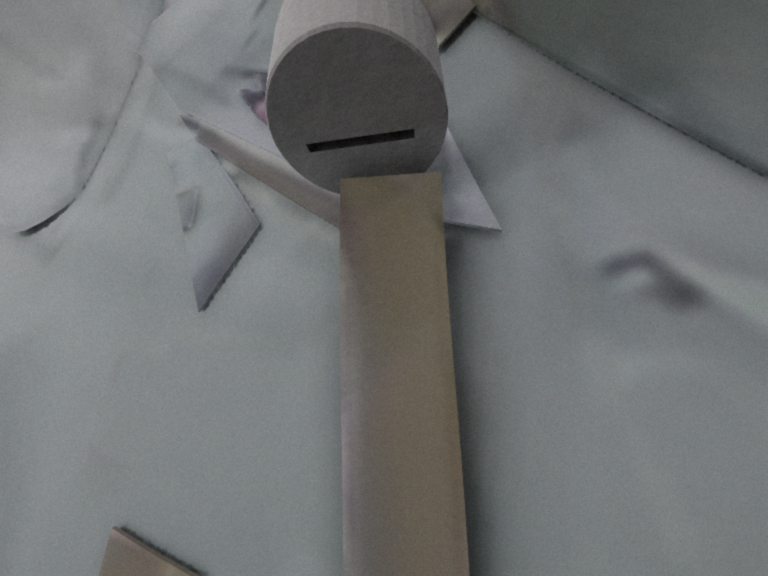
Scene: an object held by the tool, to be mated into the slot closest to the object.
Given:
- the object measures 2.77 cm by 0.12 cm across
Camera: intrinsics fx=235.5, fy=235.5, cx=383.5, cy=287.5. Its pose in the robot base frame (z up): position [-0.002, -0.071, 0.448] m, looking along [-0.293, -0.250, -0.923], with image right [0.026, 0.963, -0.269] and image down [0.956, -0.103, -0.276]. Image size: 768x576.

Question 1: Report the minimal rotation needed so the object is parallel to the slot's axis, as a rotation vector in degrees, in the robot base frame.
[0, -7, 2]

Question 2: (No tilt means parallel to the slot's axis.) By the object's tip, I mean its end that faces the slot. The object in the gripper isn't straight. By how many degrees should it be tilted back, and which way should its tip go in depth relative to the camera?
7°, tip away from the camera

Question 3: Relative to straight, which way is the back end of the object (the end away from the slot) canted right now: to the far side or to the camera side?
Far side

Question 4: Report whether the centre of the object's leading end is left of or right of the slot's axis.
Right

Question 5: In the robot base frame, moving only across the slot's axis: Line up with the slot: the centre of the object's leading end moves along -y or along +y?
-y

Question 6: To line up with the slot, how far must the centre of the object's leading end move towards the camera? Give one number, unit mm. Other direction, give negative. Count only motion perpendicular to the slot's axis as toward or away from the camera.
4

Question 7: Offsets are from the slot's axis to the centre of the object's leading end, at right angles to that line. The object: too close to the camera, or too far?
Too far

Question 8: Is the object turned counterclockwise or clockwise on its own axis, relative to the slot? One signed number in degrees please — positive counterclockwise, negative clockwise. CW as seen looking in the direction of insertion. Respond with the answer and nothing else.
0

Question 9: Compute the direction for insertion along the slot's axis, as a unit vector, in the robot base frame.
[-1.00, -0.01, 0.00]

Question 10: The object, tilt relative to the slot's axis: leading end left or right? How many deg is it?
0 degrees
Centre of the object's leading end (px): (389, 174)
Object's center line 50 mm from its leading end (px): (398, 364)
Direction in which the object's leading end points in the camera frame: [-0.04, -0.98, 0.17]
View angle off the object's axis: 54 degrees
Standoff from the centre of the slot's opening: 8 mm
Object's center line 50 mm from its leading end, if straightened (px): (399, 367)
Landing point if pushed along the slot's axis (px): (388, 152)
